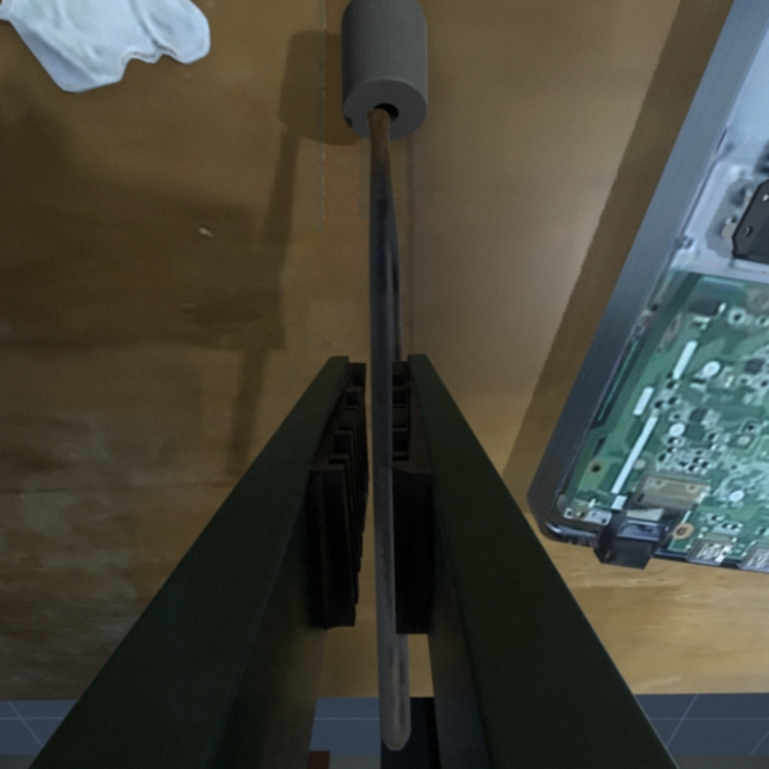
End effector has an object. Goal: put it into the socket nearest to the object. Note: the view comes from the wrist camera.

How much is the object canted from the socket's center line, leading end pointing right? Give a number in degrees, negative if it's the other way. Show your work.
Leading end at [377, 117]
50 mm back along its center line: [384, 340]
If it were straight, that would be at [381, 340]
The difference has a component of 2.3 px right
At about 4.42 px/mm, that's 2.3 / 4.42 = 0.5 mm
Its tail end leans asin(0.5 / 50) = 1° that way, so its leading end points left
=> -1
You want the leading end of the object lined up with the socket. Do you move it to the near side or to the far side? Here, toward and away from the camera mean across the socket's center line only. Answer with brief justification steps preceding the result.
Leading end at [377, 117], socket at [384, 113]
Gap along the axis ≈ 6.4 mm
Pushed straight in, it lands at [377, 88]
Its miss has a component of 25.6 px to the near side
Scale that way ≈ 3.26 px/mm
Offset = 25.6 / 3.26 = 7.9 mm
=> far side
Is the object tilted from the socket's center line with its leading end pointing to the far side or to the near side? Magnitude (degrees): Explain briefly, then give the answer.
Leading end at [377, 117]
50 mm back along its center line: [384, 340]
If it were straight, that would be at [381, 340]
The difference has a component of 0.2 px to the far side
At about 0.47 px/mm, that's 0.2 / 0.47 = 0.4 mm
Its tail end leans asin(0.4 / 50) = 0° that way
=> 0°
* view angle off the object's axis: 55°
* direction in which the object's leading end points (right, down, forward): [-0.03, -1.00, -0.02]
